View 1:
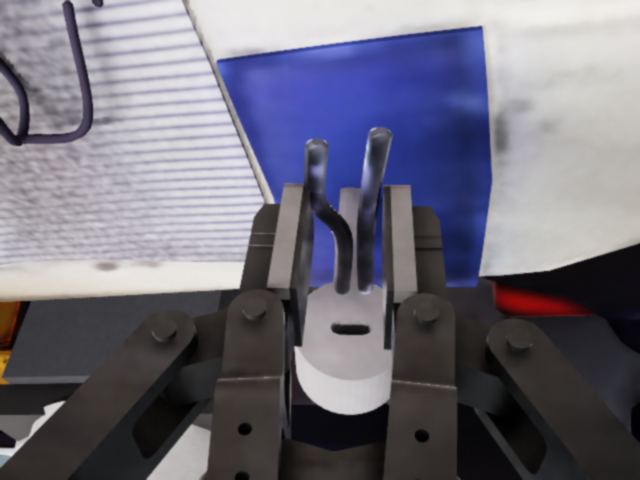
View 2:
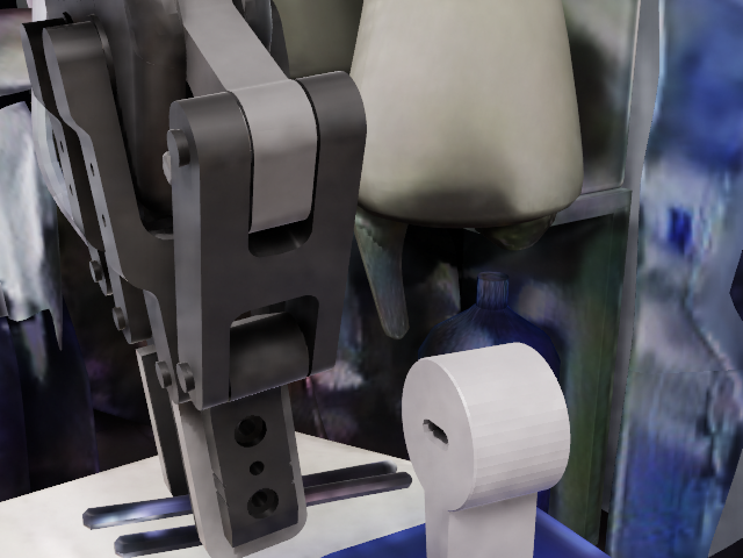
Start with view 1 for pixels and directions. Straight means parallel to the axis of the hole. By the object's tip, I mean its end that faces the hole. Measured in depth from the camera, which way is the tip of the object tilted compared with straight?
Away from the camera
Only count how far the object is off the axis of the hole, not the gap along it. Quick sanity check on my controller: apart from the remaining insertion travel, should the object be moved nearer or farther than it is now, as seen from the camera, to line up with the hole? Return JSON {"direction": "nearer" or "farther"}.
{"direction": "nearer"}
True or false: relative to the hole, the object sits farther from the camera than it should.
True
